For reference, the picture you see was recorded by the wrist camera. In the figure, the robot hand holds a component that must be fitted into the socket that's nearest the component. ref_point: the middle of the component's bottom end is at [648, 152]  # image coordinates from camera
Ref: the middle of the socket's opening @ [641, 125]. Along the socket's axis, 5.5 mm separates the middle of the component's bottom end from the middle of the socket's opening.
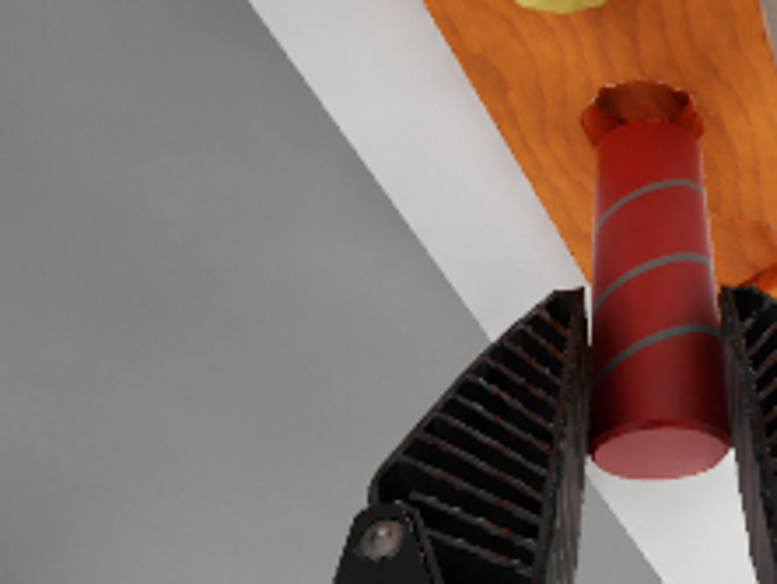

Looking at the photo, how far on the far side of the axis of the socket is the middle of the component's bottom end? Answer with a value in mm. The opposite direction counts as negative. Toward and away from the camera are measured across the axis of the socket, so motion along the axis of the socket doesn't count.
3.1

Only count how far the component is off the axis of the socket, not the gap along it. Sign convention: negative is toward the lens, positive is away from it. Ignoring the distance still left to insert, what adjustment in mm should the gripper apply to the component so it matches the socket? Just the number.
-3.1

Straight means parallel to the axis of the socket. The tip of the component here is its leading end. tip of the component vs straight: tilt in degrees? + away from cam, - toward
-3.8°
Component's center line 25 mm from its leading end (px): [652, 249]
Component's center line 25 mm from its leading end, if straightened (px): [646, 244]
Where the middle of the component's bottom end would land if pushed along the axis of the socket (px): [648, 134]
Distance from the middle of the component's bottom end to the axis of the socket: 3.5 mm
